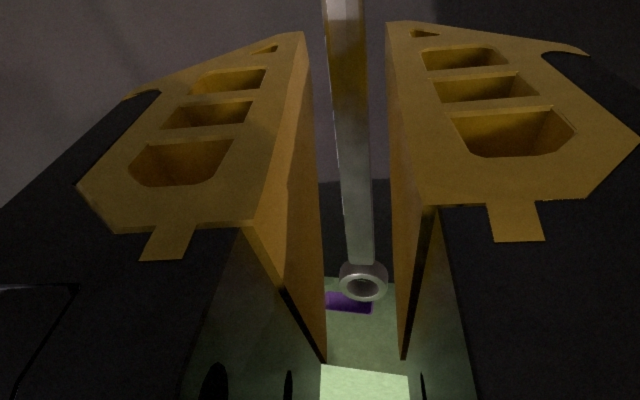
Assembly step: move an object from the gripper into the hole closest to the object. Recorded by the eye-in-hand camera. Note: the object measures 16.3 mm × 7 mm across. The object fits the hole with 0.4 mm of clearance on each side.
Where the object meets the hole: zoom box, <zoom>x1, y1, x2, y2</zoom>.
<zoom>220, 140, 480, 400</zoom>
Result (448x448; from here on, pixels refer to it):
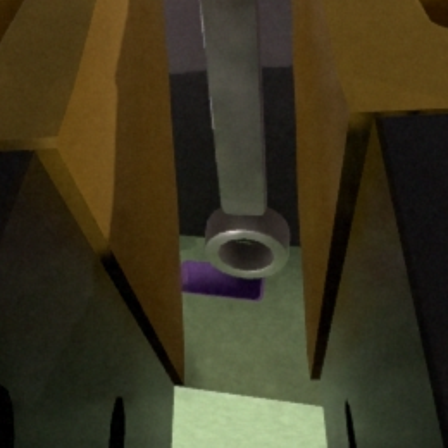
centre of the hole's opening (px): (221, 280)
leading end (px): (248, 265)
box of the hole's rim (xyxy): [179, 261, 262, 300]
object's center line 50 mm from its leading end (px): (235, 79)
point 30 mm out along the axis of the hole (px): (216, 187)
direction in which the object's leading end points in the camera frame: [0.11, 0.72, 0.68]
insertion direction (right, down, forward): [0.08, 0.74, 0.67]
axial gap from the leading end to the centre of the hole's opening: 10.2 mm
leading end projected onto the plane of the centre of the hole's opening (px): (248, 293)
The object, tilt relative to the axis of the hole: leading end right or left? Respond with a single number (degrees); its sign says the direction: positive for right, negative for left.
2
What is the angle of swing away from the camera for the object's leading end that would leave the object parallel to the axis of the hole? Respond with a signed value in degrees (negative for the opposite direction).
-1
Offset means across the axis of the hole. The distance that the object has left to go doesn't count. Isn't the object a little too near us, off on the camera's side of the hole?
Yes
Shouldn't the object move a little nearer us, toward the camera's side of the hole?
No
